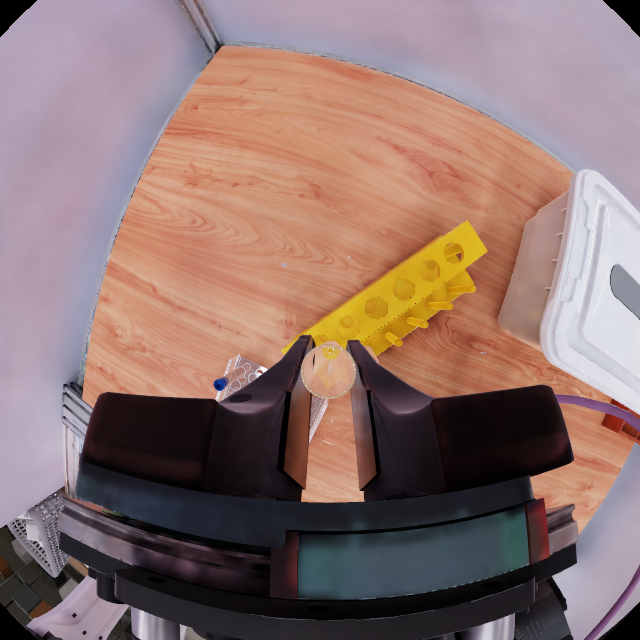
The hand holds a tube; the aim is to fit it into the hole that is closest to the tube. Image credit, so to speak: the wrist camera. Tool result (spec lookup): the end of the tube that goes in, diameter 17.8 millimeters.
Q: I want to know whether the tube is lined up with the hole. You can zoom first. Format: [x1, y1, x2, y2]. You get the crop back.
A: [280, 300, 380, 400]
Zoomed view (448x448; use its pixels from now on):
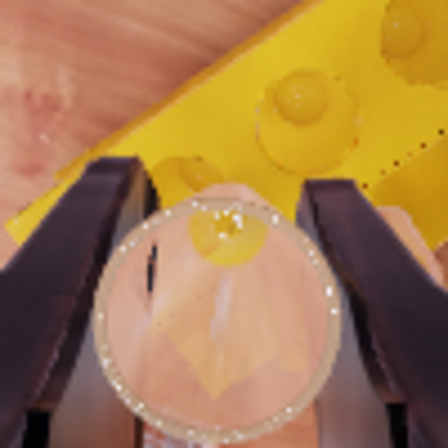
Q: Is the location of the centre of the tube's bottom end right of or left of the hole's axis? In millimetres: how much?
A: 10 mm right
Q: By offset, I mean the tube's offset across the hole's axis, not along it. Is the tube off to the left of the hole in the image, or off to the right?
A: It's off to the right.
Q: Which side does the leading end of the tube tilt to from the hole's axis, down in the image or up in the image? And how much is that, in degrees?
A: 7 deg down
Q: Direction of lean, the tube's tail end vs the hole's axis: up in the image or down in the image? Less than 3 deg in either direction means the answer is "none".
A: Up
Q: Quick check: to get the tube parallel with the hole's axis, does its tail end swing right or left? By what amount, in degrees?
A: 2 deg left
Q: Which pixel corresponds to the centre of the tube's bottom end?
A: [228, 225]
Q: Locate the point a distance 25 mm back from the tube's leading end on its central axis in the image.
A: [227, 230]
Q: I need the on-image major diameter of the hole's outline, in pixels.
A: 103
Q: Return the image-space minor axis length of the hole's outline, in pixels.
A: 100
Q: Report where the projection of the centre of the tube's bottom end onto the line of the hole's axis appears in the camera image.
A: [182, 211]
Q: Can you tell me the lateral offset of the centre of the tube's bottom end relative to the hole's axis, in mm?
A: 10
